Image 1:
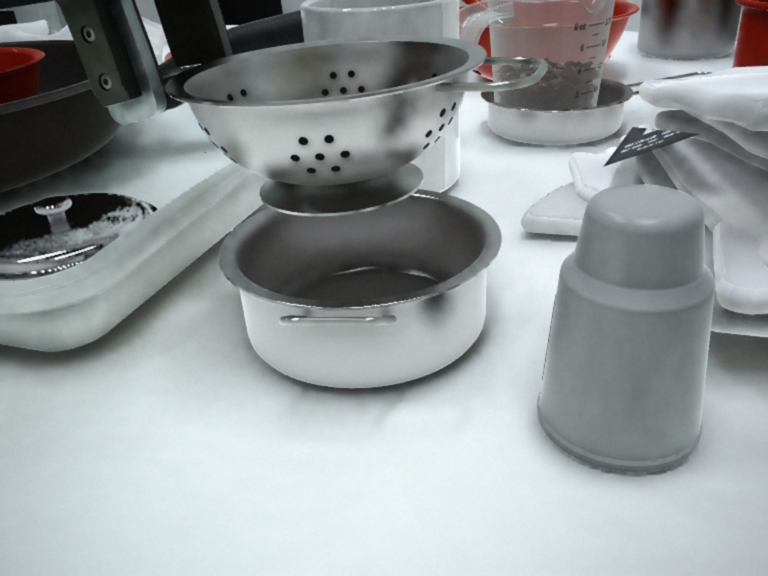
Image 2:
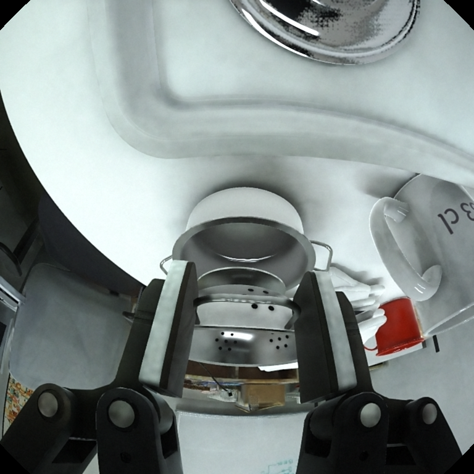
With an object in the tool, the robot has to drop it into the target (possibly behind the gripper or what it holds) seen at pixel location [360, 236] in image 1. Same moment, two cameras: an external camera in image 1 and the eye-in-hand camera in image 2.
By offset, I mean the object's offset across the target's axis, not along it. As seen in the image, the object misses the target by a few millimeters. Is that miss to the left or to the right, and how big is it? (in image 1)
To the left, 4.8 mm
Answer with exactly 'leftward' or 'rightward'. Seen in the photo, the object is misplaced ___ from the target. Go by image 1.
leftward
